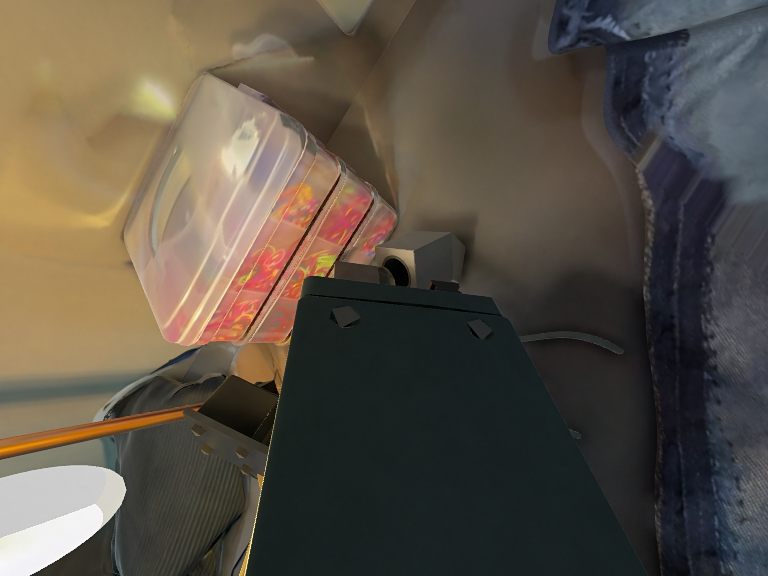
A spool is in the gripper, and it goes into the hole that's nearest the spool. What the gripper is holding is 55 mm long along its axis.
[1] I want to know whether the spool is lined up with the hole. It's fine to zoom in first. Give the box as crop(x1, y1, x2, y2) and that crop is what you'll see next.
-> crop(330, 220, 430, 320)
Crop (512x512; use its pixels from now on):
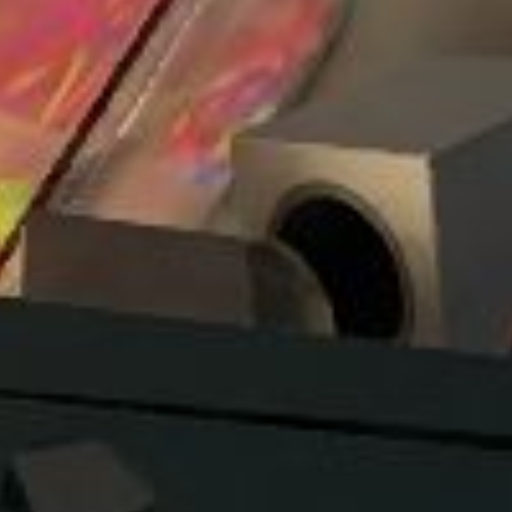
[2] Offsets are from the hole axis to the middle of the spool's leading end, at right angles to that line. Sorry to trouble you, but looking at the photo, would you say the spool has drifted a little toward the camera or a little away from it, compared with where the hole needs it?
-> away
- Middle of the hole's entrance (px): (337, 282)
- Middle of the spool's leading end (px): (276, 314)
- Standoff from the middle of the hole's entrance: 6.7 mm
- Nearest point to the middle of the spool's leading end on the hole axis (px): (302, 300)
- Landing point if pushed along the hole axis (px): (310, 295)
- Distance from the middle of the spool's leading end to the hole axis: 5.3 mm
